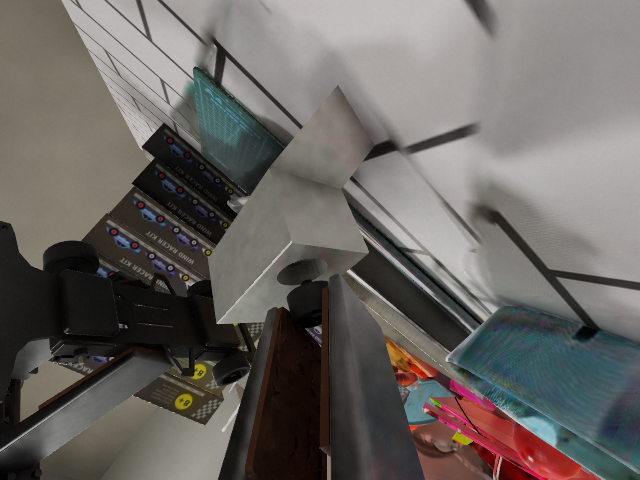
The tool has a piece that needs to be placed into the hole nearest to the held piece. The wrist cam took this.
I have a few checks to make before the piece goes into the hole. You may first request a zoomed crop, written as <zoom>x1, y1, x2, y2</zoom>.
<zoom>240, 240, 340, 340</zoom>
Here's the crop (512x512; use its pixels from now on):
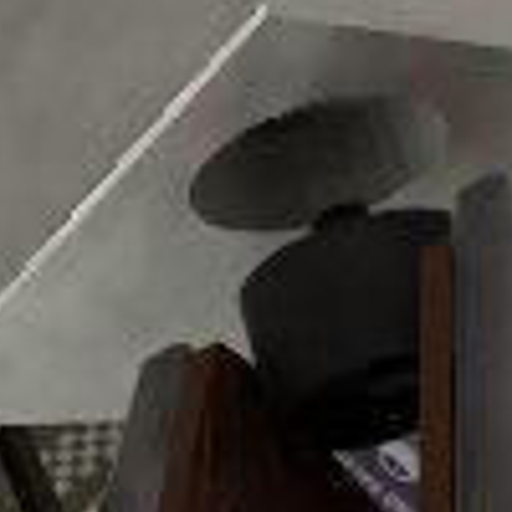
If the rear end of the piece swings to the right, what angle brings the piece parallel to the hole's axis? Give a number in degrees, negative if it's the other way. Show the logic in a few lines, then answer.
Leading end at (340, 217)
10 mm back along its center line: (383, 354)
If it were straight, that would be at (383, 355)
The difference has a component of 1.0 px to the right
At about 15.84 px/mm, that's 1.0 / 15.84 = 0.1 mm
Its rear end leans asin(0.1 / 10) = 1° that way, so its leading end points to the left
Answer: -1
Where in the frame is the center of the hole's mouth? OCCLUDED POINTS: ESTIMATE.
(320, 167)
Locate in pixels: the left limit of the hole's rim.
(191, 207)
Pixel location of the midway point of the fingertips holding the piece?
(435, 411)
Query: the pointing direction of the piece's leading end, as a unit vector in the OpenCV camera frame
[-0.29, -0.80, 0.53]
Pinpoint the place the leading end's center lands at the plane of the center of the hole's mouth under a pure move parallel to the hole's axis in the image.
(329, 182)
